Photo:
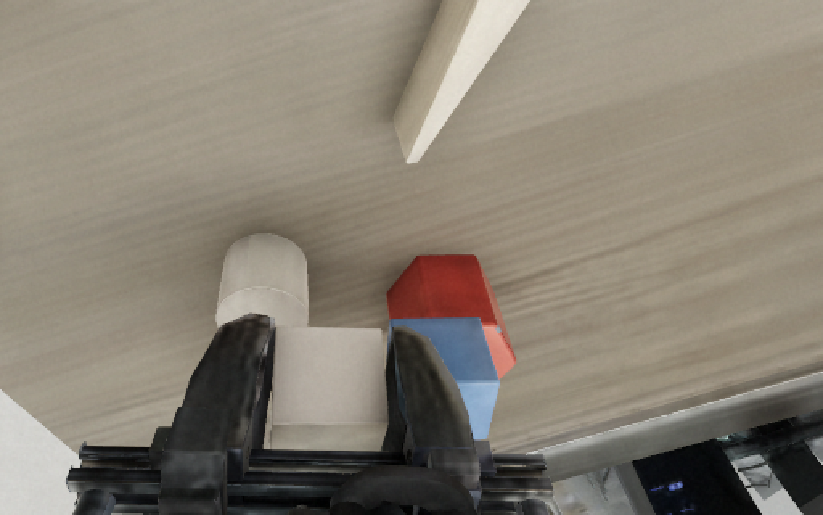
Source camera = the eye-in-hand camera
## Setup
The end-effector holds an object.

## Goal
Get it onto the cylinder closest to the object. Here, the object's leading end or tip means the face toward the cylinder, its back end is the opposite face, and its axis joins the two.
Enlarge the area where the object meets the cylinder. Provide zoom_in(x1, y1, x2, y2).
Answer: zoom_in(190, 205, 500, 515)
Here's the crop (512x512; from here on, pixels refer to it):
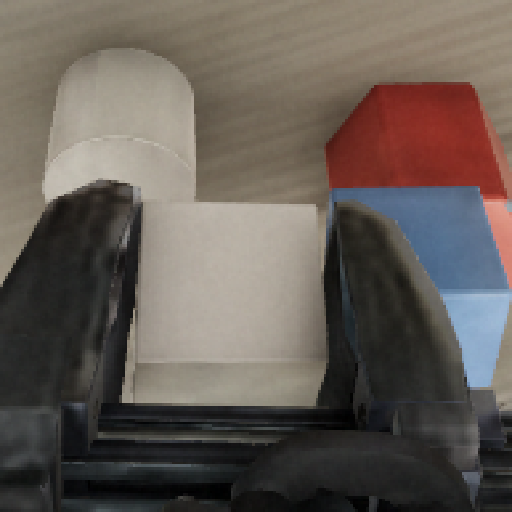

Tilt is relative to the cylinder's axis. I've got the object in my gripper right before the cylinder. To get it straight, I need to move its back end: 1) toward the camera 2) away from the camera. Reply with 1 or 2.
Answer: 1

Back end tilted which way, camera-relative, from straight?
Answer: Away from the camera.

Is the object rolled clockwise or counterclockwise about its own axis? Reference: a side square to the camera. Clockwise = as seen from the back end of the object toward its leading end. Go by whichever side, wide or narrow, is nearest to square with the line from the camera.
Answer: Clockwise

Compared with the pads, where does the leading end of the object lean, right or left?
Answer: Left

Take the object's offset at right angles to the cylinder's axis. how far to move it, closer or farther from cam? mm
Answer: closer, 1 mm

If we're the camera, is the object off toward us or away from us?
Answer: away from us
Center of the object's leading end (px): (215, 301)
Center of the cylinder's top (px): (120, 191)
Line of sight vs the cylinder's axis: 43°
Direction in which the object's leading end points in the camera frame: [-0.10, -0.74, 0.67]
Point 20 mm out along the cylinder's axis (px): (115, 265)
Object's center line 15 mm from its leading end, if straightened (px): (217, 367)
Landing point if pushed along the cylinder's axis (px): (212, 196)
